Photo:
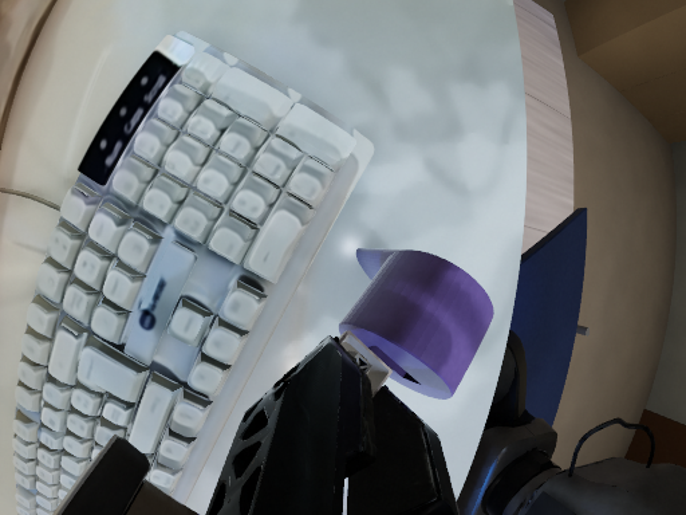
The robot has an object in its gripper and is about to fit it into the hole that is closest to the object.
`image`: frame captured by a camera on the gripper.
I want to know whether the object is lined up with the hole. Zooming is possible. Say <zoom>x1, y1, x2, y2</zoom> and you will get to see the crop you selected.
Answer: <zoom>260, 240, 460, 440</zoom>
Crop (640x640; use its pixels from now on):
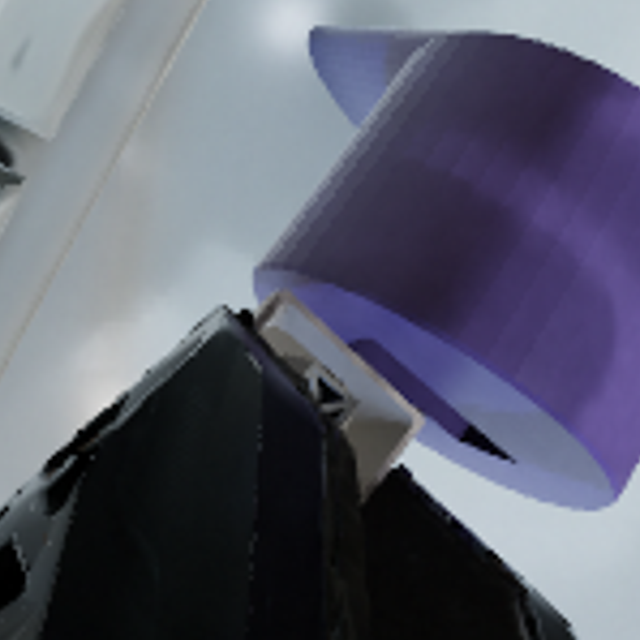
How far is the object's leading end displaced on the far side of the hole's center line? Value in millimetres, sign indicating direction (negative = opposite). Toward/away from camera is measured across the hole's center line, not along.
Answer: 1.1
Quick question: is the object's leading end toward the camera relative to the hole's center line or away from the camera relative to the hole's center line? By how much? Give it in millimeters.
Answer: away, 1.1 mm
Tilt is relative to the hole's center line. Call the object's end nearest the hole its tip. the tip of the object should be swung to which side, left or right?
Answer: left
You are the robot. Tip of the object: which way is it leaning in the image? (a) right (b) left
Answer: a
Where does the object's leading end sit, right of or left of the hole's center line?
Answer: left
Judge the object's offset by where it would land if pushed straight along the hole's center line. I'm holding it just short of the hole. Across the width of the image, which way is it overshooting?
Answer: To the left.
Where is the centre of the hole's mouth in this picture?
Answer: x=425, y=400
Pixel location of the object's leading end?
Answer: x=339, y=352
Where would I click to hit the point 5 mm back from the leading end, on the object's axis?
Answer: x=312, y=387
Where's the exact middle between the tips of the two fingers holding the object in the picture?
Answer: x=307, y=408
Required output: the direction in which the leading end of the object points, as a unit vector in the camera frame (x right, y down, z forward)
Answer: [0.61, -0.69, 0.40]
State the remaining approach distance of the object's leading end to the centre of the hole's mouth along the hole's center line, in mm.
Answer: 0.6 mm
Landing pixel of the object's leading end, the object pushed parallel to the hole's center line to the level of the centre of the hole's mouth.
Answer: x=342, y=347
